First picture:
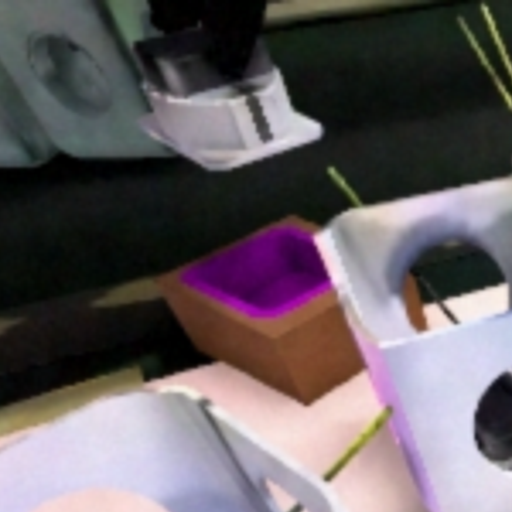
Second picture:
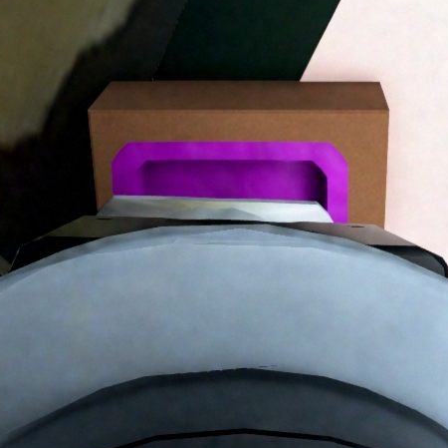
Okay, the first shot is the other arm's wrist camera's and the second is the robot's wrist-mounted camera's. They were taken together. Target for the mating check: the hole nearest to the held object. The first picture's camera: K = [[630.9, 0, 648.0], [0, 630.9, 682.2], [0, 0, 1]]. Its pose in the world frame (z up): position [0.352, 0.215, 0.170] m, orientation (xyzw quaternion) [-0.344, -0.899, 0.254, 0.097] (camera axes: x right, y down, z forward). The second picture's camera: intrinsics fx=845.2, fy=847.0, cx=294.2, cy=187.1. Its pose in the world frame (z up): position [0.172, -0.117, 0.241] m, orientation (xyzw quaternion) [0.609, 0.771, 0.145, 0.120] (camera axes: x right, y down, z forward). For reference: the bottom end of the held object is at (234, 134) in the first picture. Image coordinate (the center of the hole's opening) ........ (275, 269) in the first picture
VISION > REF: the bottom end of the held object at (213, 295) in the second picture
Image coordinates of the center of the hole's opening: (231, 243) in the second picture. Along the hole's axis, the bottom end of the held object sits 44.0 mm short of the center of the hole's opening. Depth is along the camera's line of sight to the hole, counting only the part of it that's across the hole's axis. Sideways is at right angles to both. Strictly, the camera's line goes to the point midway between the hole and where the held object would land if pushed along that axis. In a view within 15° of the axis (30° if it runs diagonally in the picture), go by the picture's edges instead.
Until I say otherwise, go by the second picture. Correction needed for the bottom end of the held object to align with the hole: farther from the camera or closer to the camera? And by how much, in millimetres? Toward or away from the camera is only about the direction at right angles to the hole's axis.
8.1 mm farther
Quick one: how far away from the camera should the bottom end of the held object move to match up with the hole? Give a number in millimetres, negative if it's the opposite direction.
+8.1
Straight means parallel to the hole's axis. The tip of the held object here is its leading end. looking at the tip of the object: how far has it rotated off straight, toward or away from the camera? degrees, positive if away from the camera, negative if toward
+2°
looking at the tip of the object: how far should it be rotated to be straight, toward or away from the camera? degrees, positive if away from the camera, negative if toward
-2°
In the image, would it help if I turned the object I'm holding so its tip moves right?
Yes
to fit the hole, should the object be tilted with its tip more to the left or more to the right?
right
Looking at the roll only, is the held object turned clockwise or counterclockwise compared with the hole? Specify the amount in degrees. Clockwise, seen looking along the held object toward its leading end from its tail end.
4° clockwise
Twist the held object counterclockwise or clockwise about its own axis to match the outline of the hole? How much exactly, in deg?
4° counterclockwise
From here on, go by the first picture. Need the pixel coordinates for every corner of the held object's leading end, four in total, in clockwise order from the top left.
(135, 129), (249, 96), (331, 139), (218, 178)
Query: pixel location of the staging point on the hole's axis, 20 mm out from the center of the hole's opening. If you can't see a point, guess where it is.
(251, 216)
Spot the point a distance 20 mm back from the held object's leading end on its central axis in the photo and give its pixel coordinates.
(206, 63)
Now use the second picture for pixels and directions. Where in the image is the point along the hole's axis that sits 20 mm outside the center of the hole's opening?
(225, 277)
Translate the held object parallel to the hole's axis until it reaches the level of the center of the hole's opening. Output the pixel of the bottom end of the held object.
(229, 215)
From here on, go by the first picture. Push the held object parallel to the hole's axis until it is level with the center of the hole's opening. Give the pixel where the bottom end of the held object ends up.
(290, 261)
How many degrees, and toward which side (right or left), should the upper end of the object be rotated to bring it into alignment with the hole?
3° to the left
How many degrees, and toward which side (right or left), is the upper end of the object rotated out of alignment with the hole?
3° to the right
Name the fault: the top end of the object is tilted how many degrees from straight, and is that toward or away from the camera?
3 degrees toward the camera
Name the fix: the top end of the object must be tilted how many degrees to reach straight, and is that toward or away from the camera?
3 degrees away from the camera
